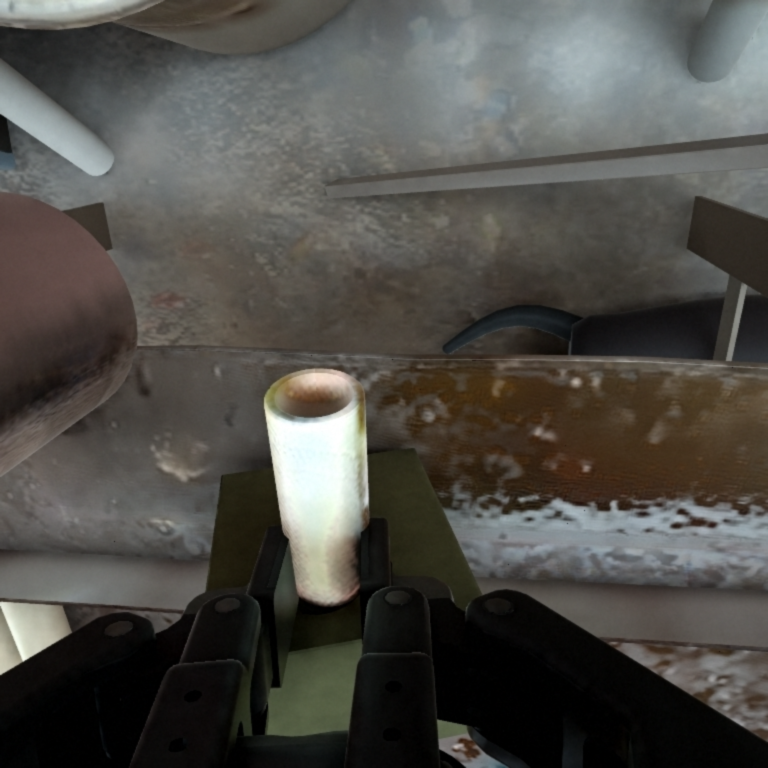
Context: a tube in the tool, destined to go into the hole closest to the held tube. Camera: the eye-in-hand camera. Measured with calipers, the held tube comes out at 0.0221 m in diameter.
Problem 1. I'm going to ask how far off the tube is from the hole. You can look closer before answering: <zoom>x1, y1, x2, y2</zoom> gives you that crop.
<zoom>180, 320, 540, 680</zoom>
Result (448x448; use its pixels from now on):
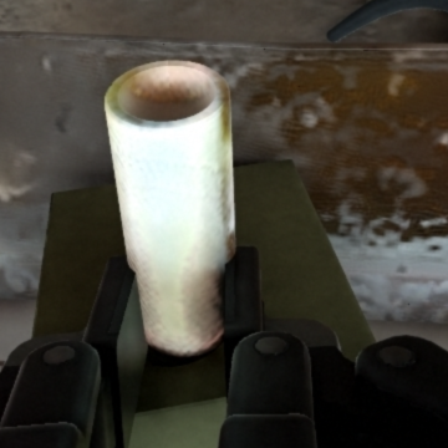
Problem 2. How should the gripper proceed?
Swing the tube's tail end 11 degrees away from the camera, pivoting on its leading end. Move the tube 3 mm left. Then slide it straight in.
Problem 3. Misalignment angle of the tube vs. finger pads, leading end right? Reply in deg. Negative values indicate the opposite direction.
-1
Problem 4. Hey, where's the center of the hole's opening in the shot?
(175, 327)
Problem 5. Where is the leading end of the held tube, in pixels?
(187, 315)
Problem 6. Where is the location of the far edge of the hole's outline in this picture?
(172, 293)
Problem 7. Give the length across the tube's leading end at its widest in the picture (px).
101 px
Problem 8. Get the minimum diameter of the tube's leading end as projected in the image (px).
80 px
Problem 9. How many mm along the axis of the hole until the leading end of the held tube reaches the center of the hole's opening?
3 mm
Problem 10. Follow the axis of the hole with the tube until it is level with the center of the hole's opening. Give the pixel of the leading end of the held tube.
(188, 326)
